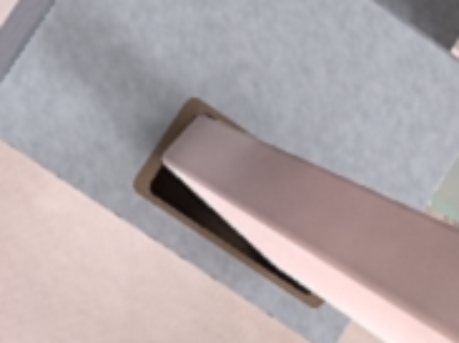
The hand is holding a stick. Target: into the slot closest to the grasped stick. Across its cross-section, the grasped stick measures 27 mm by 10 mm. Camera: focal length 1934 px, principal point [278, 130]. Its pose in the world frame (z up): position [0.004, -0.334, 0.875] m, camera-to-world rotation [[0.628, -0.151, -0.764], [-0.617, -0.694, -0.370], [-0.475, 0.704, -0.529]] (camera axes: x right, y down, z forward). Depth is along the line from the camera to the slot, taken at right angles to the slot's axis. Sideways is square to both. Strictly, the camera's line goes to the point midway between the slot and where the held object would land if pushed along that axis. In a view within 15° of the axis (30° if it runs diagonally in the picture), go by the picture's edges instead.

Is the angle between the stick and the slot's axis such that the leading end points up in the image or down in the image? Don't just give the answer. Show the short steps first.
Leading end at [241, 191]
50 mm back along its center line: [328, 242]
If it were straight, that would be at [334, 232]
The difference has a component of 11.1 px down in the image
At about 7.55 px/mm, that's 11.1 / 7.55 = 1.5 mm
Its back end leans asin(1.5 / 50) = 2° that way, so its leading end points up in the image
Answer: up
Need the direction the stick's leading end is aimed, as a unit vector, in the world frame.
[-0.88, -0.13, -0.46]
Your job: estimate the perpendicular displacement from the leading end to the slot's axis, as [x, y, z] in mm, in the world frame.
[0.6, -3.3, -0.1]
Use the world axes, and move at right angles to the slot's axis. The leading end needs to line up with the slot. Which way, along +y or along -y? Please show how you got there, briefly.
Move down in the image ≈ 0.9 mm, along [-0.36, -0.37, 0.86]
Move farther from the camera ≈ 3.3 mm, along [0.28, -0.92, -0.28]
y: 0.9 × -0.37 + 3.3 × -0.92 = -3.4 mm
Answer: -y
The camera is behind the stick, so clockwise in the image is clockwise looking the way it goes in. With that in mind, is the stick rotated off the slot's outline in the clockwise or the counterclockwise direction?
It's rotated off in the clockwise direction.
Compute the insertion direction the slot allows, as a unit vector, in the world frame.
[-0.89, -0.14, -0.44]
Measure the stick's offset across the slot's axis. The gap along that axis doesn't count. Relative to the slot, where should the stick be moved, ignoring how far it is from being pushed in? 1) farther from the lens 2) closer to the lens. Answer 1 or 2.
1
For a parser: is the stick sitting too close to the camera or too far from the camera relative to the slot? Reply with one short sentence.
It is too close to the camera.
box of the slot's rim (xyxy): [145, 107, 361, 298]
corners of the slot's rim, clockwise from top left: [199, 107], [361, 218], [309, 298], [145, 189]
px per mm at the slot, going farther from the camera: 6.1
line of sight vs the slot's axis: 16°
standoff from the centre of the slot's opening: 1.3 mm
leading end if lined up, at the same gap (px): [257, 205]
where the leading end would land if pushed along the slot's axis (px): [239, 190]
